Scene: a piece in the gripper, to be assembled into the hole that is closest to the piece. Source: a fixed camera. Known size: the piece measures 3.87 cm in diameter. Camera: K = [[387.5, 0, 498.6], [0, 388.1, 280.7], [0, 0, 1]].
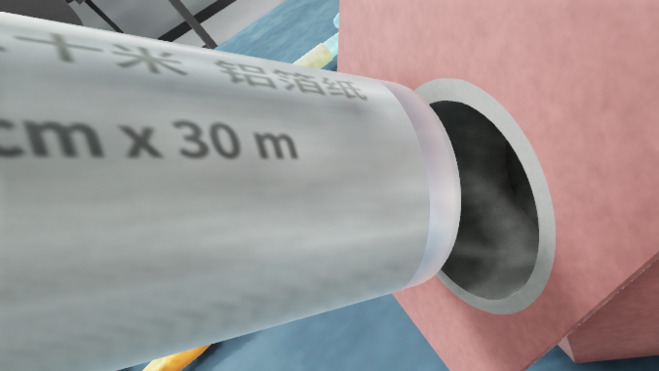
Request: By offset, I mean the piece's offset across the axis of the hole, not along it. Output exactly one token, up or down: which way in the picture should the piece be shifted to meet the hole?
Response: down

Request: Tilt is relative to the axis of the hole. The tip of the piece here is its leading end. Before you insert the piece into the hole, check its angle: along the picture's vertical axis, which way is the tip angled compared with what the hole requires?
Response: Down

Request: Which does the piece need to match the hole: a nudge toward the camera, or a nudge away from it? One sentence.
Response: It needs a nudge toward the camera.

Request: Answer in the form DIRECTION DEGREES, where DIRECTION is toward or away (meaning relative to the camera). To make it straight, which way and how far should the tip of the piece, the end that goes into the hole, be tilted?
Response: toward 7

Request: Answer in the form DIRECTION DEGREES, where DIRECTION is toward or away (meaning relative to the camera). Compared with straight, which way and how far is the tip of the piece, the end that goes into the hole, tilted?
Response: away 7

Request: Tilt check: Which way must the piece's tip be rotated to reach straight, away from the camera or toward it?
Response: The tip must be rotated 7° toward the camera.
